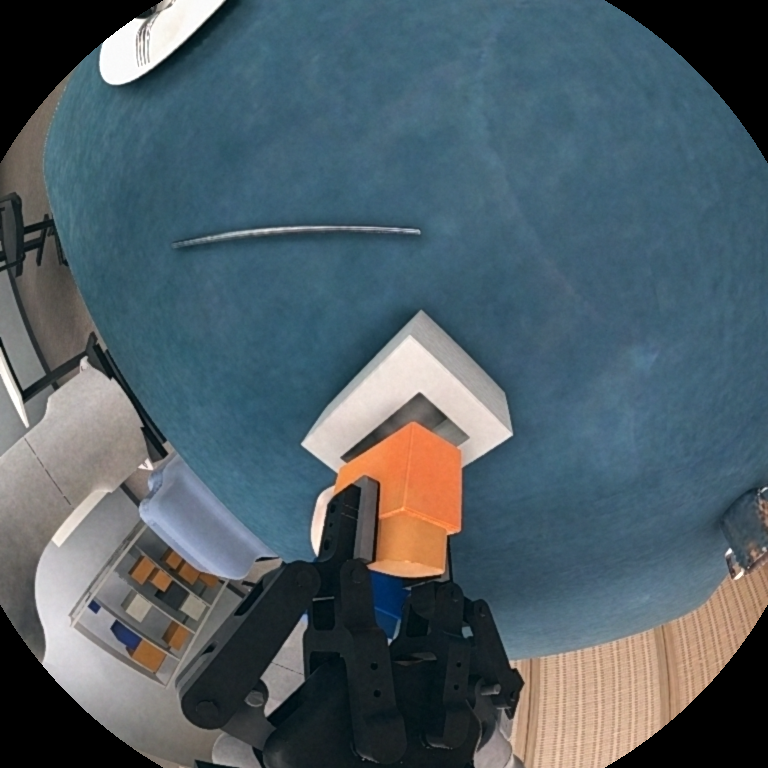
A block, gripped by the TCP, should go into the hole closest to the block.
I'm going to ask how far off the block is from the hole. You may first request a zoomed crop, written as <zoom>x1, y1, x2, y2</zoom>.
<zoom>290, 330, 560, 600</zoom>
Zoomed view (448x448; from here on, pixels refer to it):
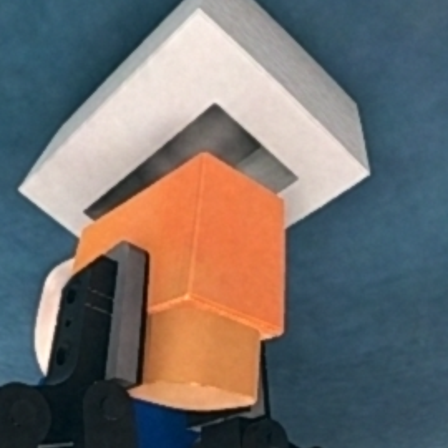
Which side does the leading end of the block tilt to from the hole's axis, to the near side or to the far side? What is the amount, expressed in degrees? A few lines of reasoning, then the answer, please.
If it were straight, the block would be seen about 45° from end-on
It's seen about 59° from end-on
Its back end leans 59 - 45 = 14° to the far side, so its leading end points to the near side
=> 14 degrees to the near side
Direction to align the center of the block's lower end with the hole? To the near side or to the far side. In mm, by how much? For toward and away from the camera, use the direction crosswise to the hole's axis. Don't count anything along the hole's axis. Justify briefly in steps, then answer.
Leading end at [174, 218], hole at [182, 198]
Gap along the axis ≈ 9.7 mm
Pushed straight in, it lands at [180, 197]
Its miss has a component of 0.5 px to the near side
Scale that way ≈ 2.3 px/mm
Offset = 0.5 / 2.3 = 0.2 mm
=> 0.2 mm to the far side
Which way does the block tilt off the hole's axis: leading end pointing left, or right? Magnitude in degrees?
7 degrees left
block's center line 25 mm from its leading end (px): [163, 292]
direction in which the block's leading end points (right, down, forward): [0.14, -0.69, 0.71]
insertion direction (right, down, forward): [0.23, -0.48, 0.85]
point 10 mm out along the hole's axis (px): [176, 219]
